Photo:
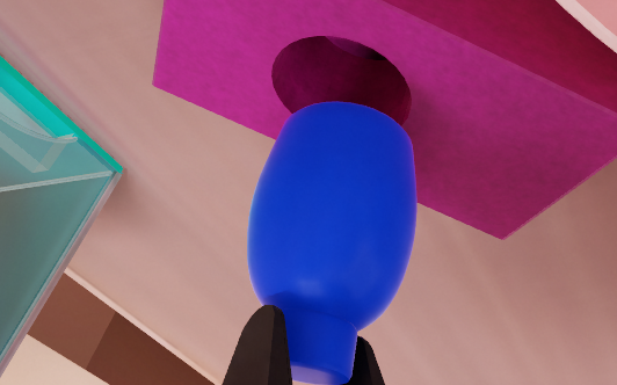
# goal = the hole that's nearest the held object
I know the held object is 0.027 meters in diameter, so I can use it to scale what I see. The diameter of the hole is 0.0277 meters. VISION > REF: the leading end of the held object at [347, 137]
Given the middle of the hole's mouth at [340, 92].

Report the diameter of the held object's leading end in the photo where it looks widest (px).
131
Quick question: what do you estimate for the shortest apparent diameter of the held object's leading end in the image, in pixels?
72
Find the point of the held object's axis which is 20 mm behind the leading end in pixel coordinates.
[329, 241]
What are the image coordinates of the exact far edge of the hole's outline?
[326, 134]
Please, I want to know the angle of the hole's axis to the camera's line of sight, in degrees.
48.6
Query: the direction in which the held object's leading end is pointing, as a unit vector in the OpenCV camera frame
[0.16, -0.84, 0.52]
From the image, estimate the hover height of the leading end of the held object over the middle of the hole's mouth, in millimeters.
12.0
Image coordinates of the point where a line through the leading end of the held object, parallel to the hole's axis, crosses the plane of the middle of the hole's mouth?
[364, 90]
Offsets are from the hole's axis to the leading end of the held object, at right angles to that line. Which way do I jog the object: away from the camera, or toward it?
away
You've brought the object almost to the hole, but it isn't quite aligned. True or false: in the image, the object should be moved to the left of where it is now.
True
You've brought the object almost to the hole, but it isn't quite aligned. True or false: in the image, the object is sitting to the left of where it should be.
False
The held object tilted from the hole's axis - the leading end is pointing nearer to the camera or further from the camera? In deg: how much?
4.5° nearer
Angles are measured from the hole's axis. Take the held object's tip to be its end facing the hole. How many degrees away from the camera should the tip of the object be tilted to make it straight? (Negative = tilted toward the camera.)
4.5°
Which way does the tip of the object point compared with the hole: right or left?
Left
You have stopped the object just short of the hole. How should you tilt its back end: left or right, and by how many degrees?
Left, 7.4°
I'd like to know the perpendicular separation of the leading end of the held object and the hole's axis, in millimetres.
5.0
